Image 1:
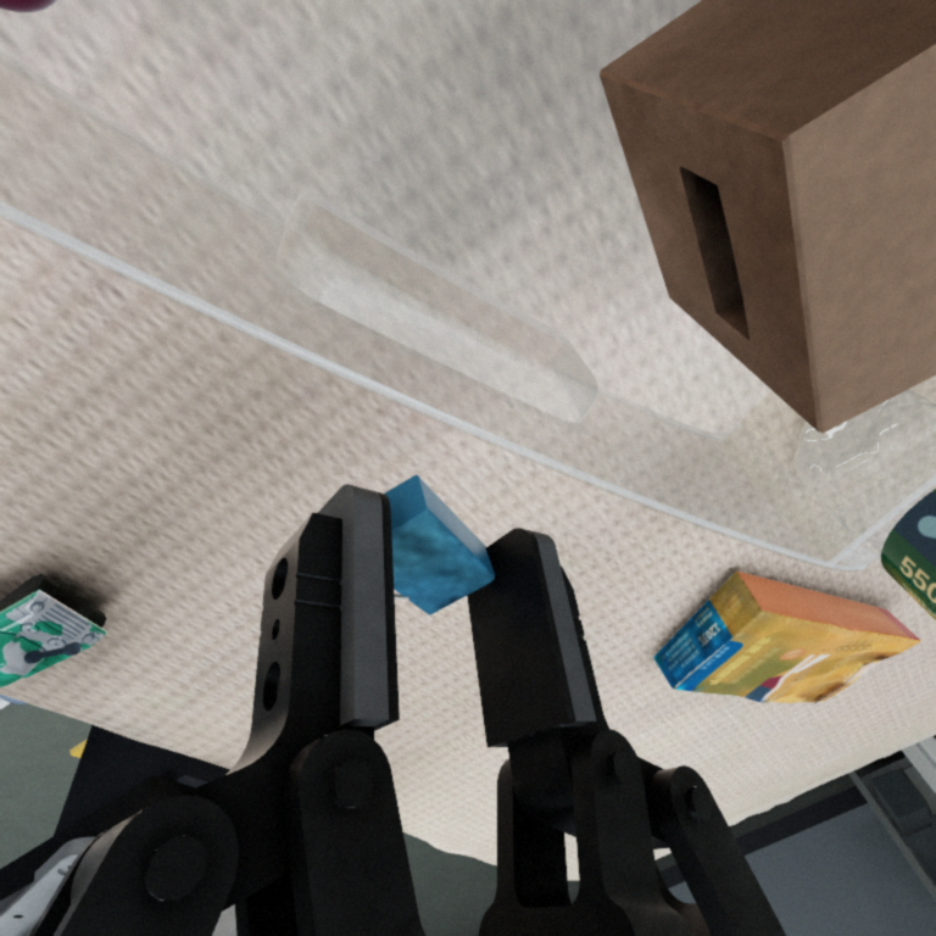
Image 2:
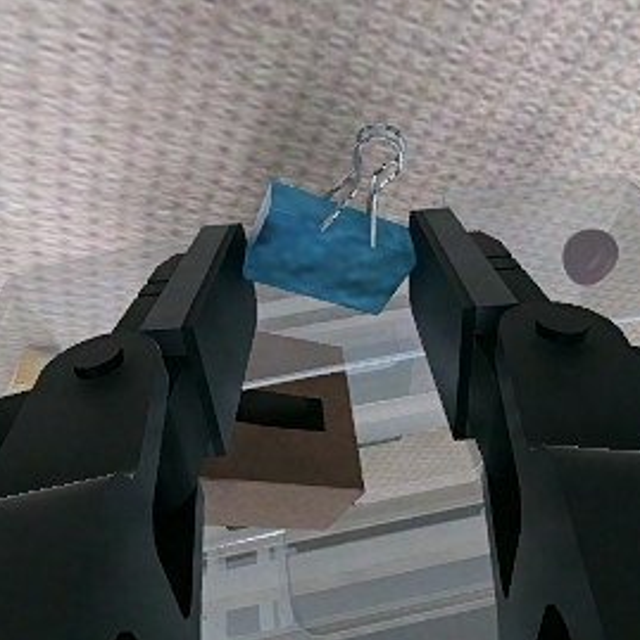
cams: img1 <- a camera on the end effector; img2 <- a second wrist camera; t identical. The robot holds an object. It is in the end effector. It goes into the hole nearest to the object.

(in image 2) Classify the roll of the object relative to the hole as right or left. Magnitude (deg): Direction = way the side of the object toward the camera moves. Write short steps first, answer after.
Across its leading end, its midline runs from (241, 262) to (374, 301)
Matched to the hole, that would run from (241, 266) to (373, 298)
So it's rolled about 4° left
Answer: 4° left
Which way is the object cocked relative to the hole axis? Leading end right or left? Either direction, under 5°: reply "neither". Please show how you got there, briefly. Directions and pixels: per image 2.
Leading end at (311, 283)
30 mm back along its center line: (381, 156)
If it were straight, that would be at (381, 155)
The difference has a component of 1.3 px right
At about 6.15 px/mm, that's 1.3 / 6.15 = 0.2 mm
Its tail end leans asin(0.2 / 30) = 0° that way
Answer: neither
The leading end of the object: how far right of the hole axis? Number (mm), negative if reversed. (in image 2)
-8.6
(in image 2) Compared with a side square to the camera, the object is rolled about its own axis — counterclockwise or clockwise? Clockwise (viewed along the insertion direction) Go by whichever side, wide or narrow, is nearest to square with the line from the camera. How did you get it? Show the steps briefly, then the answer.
Across its leading end, its midline runs from (241, 262) to (374, 301)
Square to the camera, that would run from (248, 248) to (373, 317)
So it's rolled about 20° counterclockwise
Answer: Counterclockwise
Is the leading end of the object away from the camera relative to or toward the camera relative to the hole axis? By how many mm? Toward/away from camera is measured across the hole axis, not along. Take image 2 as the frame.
17.5 mm toward
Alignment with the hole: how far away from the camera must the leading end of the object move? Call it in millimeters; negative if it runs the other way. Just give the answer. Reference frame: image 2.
17.5
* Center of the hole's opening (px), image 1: (717, 259)
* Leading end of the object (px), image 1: (460, 529)
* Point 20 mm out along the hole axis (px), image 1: (612, 321)
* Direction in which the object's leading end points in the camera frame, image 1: [0.85, -0.49, -0.17]
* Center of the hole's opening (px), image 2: (277, 409)
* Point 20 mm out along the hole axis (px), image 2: (301, 372)
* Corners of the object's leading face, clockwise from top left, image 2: (244, 247), (372, 286), (377, 317), (239, 279)
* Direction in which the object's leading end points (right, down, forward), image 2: [-0.41, 0.69, 0.60]
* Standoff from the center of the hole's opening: 63.5 mm
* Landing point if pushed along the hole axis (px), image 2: (225, 439)
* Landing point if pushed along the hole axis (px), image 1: (770, 358)
